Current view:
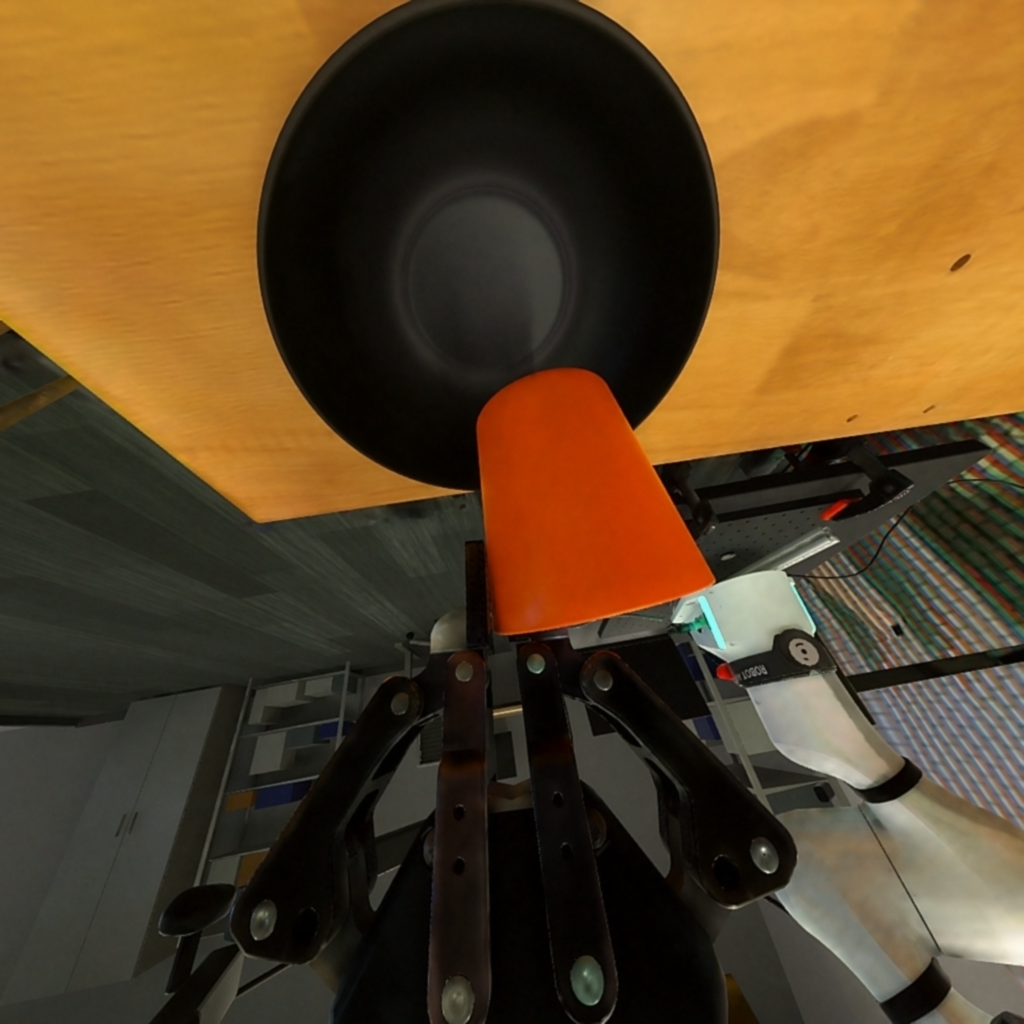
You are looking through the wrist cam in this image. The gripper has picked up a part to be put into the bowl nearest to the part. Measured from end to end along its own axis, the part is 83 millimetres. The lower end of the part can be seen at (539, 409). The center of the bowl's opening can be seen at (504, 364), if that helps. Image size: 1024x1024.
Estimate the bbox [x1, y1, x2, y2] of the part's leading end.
[477, 364, 602, 441]
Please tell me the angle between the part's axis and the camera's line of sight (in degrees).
60 degrees
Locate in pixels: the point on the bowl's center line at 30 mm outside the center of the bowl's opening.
(516, 410)
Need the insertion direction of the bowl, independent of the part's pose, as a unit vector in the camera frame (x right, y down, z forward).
[-0.15, -0.81, 0.56]
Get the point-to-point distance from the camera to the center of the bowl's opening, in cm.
15.3 cm
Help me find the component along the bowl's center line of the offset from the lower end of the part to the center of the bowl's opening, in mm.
16 mm
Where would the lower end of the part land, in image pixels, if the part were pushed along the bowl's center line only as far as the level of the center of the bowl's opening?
(532, 386)
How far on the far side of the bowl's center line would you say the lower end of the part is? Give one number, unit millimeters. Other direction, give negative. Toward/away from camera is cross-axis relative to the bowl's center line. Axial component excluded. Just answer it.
15
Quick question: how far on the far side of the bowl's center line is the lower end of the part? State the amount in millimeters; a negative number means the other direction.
15
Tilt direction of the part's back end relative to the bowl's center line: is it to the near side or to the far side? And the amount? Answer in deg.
Far side, 20 degrees
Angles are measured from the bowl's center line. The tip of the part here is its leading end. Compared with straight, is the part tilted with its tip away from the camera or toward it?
It's tilted with its tip toward the camera.
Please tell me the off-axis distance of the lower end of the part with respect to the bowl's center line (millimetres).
17 mm
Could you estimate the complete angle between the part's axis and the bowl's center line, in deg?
20 degrees
